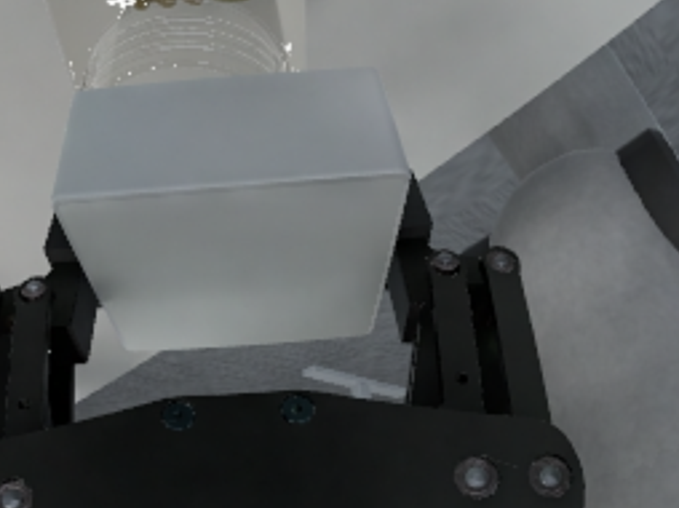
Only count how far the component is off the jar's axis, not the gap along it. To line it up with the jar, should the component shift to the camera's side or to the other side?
the camera's side
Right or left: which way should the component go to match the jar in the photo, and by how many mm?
Left, 10.4 mm
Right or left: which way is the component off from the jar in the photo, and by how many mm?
Right, 10.4 mm
